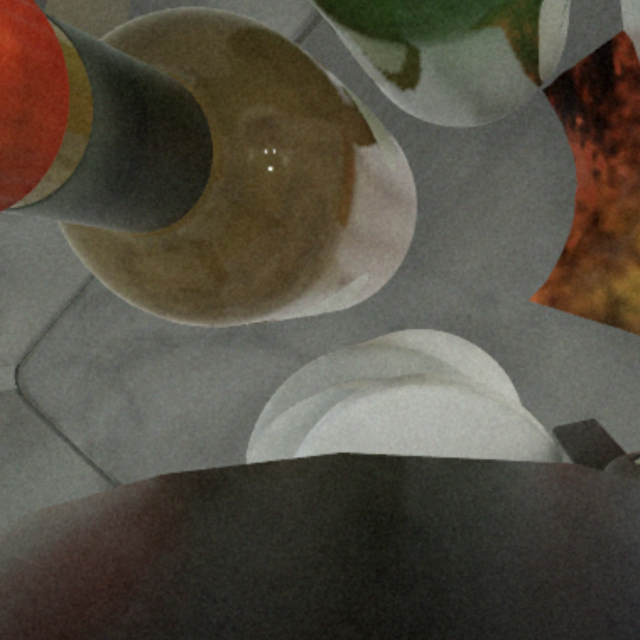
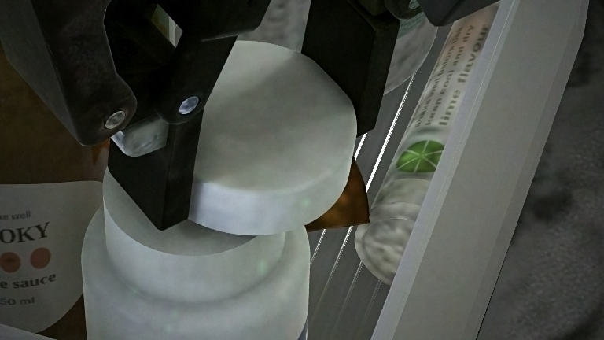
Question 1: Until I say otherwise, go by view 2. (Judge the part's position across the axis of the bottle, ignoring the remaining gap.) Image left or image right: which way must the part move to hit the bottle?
Image left
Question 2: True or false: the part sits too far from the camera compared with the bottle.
True
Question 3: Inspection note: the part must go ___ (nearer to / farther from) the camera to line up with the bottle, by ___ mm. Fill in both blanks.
Nearer to, 4.8 mm
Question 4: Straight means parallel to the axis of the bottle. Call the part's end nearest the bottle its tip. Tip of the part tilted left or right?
Left
